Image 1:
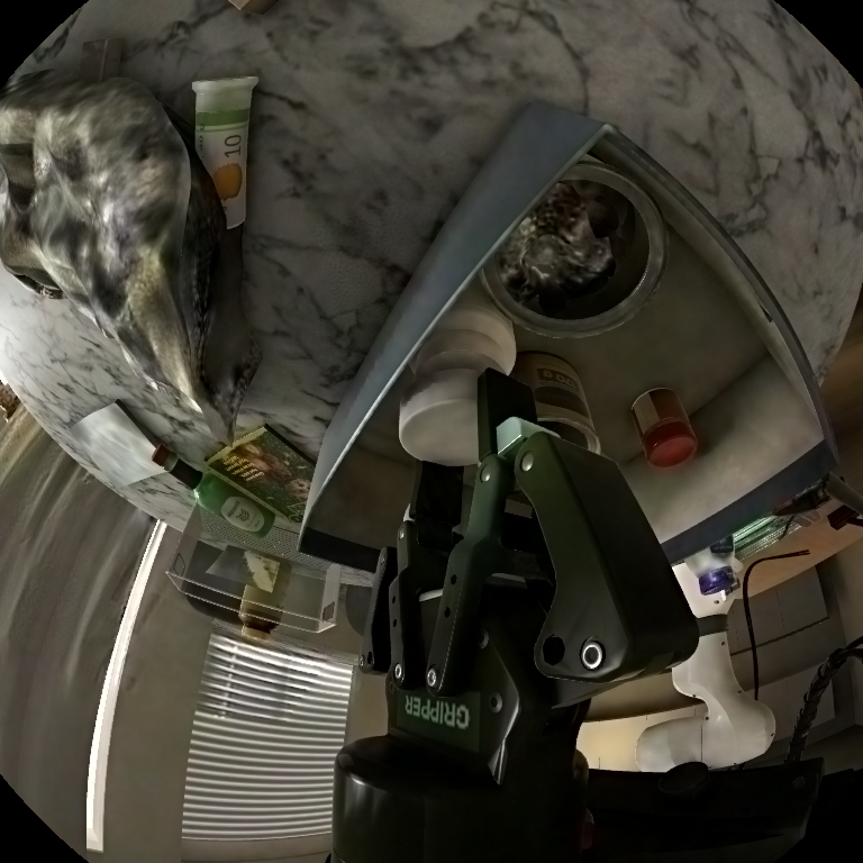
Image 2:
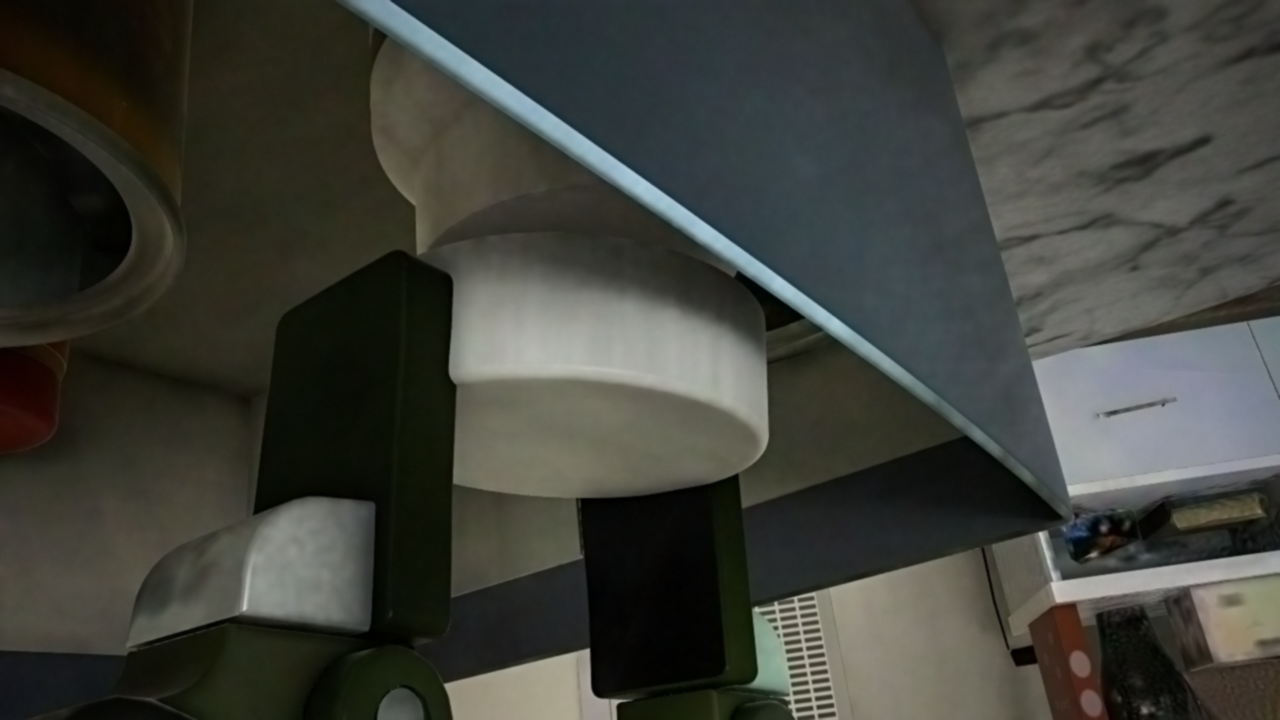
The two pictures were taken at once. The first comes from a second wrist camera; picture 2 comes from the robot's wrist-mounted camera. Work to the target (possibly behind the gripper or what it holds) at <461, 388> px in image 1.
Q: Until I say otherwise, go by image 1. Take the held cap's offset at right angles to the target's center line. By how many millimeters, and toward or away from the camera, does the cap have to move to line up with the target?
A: 3 mm toward the camera.
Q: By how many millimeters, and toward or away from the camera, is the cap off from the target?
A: 3 mm away from the camera.
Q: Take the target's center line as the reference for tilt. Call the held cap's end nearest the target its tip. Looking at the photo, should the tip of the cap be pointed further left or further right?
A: It should be pointed further right.
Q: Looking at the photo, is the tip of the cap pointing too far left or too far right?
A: It's pointing too far left.
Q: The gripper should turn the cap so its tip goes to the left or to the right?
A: So the tip goes to the right.
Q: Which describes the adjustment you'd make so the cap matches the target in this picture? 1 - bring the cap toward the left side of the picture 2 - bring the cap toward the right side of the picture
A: 2
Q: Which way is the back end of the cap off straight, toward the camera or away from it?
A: Away from the camera, by 6.0°.
